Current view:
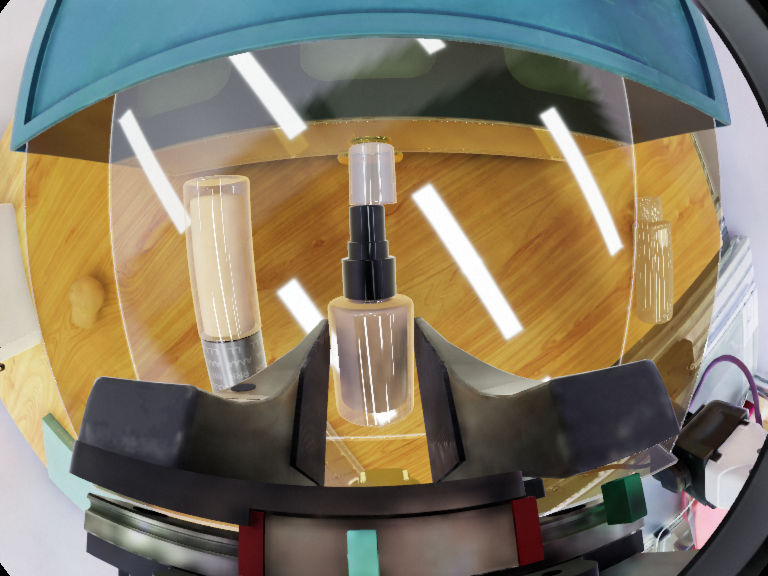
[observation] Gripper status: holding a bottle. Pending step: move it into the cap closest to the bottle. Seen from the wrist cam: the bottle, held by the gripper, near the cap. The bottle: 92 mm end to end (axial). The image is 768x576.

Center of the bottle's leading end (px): (366, 205)
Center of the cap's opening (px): (373, 203)
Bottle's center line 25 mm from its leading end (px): (368, 265)
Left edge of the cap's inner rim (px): (351, 204)
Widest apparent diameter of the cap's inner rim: 43 px
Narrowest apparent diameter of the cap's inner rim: 3 px
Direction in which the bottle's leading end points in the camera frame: [-0.03, -0.98, -0.18]
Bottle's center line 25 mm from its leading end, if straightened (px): (368, 265)
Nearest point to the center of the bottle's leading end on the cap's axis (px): (373, 205)
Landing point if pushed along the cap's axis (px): (366, 203)

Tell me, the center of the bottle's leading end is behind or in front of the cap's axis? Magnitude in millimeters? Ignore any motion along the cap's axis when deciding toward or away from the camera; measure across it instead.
Unclear from this view: somewhere between 10 mm in front and 19 mm behind. I'd look again from closer, or from another side.
